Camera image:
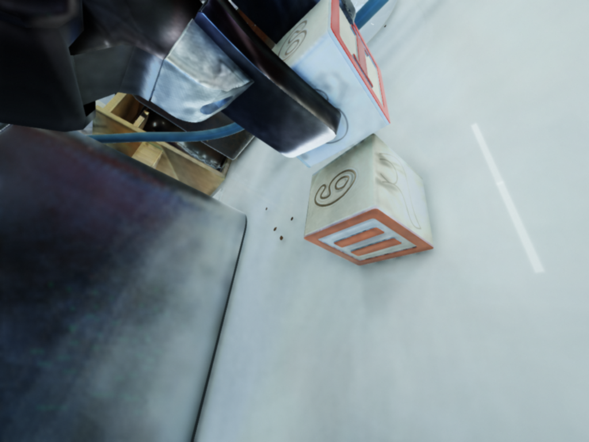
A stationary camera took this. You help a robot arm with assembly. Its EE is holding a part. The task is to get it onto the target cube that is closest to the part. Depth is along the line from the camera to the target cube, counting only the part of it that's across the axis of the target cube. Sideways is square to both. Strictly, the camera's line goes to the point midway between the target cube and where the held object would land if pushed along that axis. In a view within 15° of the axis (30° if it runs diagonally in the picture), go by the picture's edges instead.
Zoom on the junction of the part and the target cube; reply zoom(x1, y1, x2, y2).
zoom(190, 20, 490, 320)
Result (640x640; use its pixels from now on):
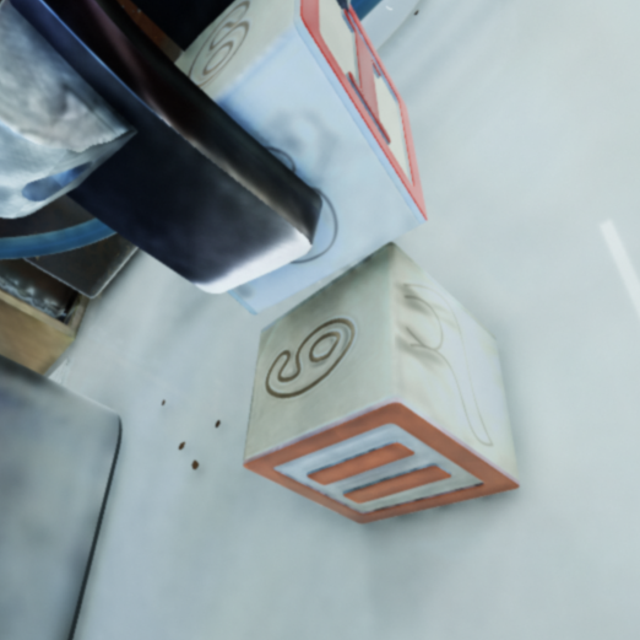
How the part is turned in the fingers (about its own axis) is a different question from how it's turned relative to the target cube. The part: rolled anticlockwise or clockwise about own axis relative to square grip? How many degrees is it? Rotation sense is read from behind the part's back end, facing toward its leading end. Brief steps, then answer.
Across its leading end, its midline runs from [258, 260] to [418, 158]
Square in the fingers, that would run from [261, 246] to [418, 174]
So it's rolled about 13° anticlockwise
Final answer: Anticlockwise, 13 degrees
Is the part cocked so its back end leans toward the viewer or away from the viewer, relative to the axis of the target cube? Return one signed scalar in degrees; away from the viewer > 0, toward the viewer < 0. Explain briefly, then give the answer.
Leading end at [329, 215]
20 mm back along its center line: [252, 120]
If it were straight, that would be at [239, 131]
The difference has a component of 3.7 px toward the viewer
At about 1.77 px/mm, that's 3.7 / 1.77 = 2.1 mm
Its back end leans asin(2.1 / 20) = 6° that way, so its leading end points away from the viewer
Final answer: -6
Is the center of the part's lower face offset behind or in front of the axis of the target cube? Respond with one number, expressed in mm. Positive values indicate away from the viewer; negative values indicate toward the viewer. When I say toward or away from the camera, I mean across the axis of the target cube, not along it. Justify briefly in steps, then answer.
Leading end at [329, 215], target cube at [312, 357]
Gap along the axis ≈ 5.6 mm
Pushed straight on, it lands at [351, 235]
Its miss has a component of 46.6 px away from the viewer
Scale that way ≈ 3.05 px/mm
Offset = 46.6 / 3.05 = 15.3 mm
Final answer: 15.3
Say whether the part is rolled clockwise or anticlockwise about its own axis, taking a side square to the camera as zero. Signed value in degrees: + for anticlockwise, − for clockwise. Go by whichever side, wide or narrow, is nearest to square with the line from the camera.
-22
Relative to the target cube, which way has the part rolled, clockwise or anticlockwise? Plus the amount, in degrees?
Anticlockwise, 2 degrees
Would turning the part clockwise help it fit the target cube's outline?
Yes.
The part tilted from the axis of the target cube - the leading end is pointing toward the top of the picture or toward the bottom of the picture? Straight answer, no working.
Down
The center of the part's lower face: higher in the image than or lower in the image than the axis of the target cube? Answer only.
Higher
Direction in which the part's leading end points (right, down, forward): [0.68, 0.43, 0.59]
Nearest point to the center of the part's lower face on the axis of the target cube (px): [287, 339]
